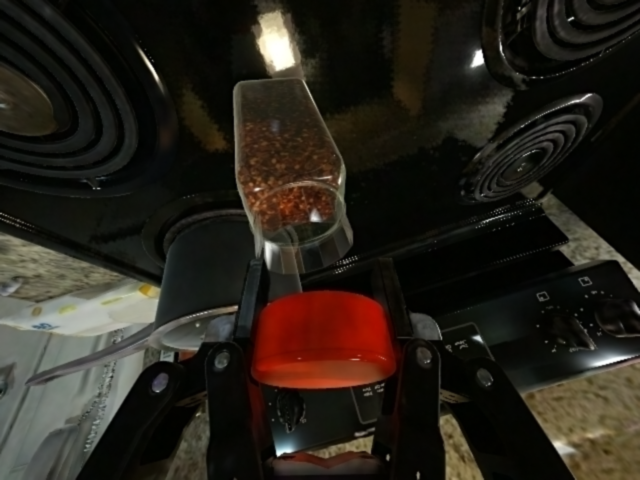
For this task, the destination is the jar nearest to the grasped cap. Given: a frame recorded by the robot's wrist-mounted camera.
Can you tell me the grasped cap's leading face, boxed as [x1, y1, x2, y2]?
[259, 290, 384, 340]
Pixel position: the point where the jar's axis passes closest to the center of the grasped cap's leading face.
[322, 316]
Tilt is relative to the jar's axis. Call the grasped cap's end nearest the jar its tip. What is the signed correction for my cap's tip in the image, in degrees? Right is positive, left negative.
-11°
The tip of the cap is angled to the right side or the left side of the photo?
It is angled to the right side.
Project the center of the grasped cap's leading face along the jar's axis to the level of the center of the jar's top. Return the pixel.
[307, 259]
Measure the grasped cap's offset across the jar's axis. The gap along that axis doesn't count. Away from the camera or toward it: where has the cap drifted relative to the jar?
Away from it
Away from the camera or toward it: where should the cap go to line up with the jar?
Toward it
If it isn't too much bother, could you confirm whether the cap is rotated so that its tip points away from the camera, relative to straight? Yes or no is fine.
Yes
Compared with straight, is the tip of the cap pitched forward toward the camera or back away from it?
The tip is pitched back away from the camera.
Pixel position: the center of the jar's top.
[307, 251]
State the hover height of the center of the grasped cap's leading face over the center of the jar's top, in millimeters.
33.1
